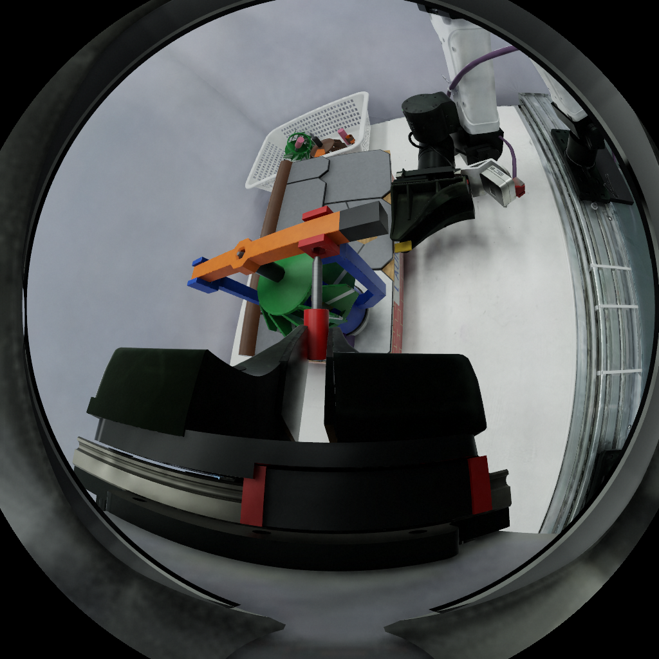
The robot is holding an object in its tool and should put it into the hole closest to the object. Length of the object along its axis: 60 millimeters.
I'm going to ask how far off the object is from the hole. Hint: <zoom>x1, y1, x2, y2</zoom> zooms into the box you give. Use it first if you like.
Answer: <zoom>270, 220, 370, 320</zoom>
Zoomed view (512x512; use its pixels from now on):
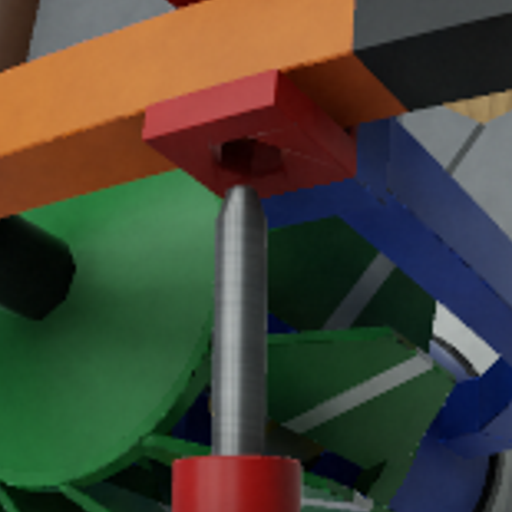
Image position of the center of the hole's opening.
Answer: (248, 158)
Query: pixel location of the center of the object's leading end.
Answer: (241, 188)
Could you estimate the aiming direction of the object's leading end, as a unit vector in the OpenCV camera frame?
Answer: [0.01, -1.00, 0.03]
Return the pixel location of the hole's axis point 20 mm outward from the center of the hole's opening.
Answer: (233, 316)
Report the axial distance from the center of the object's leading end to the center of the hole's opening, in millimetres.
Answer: 2.9 mm
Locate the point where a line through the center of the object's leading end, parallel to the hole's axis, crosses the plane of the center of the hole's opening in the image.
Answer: (244, 167)
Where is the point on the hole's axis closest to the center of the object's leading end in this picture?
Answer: (246, 180)
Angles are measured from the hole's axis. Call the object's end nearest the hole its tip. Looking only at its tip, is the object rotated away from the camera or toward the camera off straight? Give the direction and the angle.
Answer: Toward the camera, 10°
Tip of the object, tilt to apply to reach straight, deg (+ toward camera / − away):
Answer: -10°
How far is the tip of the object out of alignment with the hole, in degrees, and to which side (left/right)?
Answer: 4 degrees, left
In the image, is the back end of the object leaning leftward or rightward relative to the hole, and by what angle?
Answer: Rightward, 4°
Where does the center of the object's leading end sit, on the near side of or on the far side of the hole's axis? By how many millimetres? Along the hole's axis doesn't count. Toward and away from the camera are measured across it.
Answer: Far side, 2.2 mm
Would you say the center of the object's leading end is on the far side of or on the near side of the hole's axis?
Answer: Far side
